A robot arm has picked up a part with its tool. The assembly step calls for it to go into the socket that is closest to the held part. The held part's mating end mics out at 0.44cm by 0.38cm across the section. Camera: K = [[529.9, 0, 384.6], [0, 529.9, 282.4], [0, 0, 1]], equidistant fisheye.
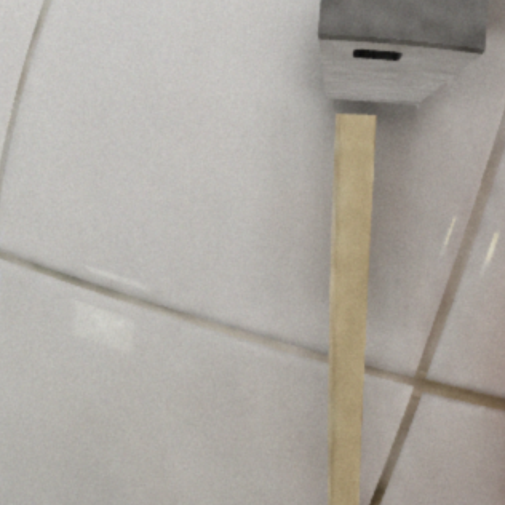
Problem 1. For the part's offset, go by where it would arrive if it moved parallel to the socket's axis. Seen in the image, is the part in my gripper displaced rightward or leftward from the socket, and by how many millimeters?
Leftward, 2.1 mm
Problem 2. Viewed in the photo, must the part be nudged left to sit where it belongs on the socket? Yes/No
No
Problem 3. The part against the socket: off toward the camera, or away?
toward the camera
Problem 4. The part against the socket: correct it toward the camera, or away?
away
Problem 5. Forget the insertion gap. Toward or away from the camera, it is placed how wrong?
Too much toward the camera
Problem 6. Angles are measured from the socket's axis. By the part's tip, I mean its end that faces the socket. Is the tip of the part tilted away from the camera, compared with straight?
No
